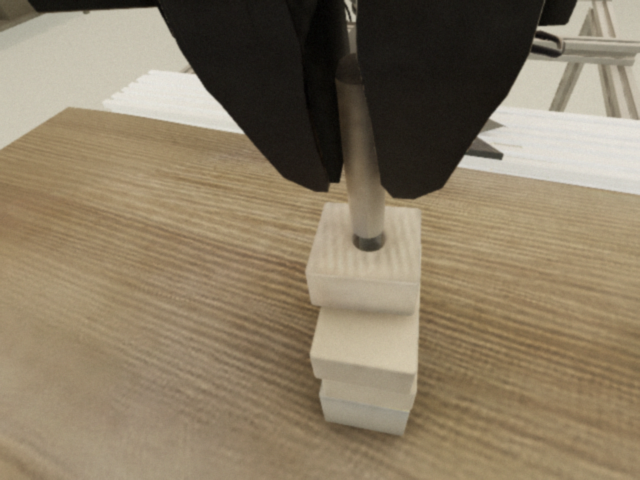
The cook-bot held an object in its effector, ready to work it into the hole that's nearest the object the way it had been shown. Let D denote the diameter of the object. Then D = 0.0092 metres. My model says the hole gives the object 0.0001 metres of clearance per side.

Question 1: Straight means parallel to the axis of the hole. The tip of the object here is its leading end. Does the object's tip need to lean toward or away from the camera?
It needs to lean toward the camera.

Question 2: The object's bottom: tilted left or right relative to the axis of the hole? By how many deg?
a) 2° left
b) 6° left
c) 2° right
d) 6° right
c

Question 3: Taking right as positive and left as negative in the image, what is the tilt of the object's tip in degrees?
2°
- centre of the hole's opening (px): x=368, y=237
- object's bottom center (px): x=367, y=225
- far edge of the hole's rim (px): x=369, y=225
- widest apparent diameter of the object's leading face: 33 px
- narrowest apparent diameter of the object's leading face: 27 px
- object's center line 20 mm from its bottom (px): x=365, y=176
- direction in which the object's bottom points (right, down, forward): [0.14, 0.53, 0.84]
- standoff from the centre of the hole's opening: 5.4 mm
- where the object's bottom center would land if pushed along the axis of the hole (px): x=367, y=238
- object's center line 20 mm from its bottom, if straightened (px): x=368, y=166
